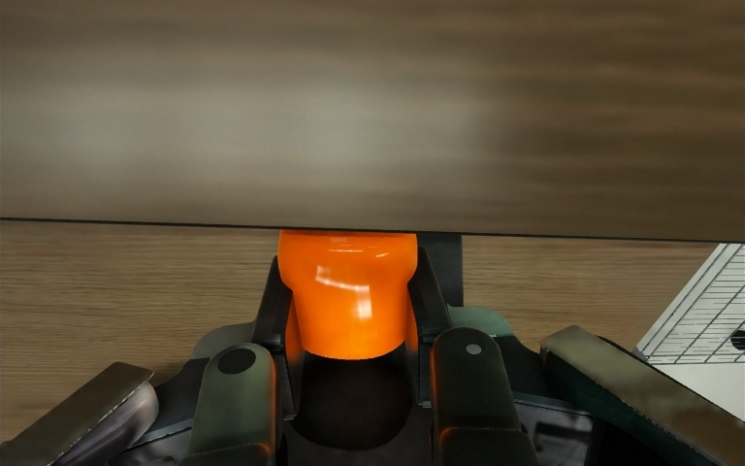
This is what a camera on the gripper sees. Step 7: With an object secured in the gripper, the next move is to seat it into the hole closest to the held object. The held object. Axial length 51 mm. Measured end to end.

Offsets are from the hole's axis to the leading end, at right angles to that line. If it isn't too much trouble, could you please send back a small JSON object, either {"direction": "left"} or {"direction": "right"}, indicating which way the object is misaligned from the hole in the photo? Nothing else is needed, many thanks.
{"direction": "right"}
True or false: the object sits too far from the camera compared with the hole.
True
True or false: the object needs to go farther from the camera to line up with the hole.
False
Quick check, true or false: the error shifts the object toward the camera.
False
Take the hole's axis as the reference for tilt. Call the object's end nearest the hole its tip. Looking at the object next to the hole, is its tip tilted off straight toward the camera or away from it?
Its tip is tilted off toward the camera.
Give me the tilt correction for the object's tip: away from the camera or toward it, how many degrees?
Away from the camera, 12°
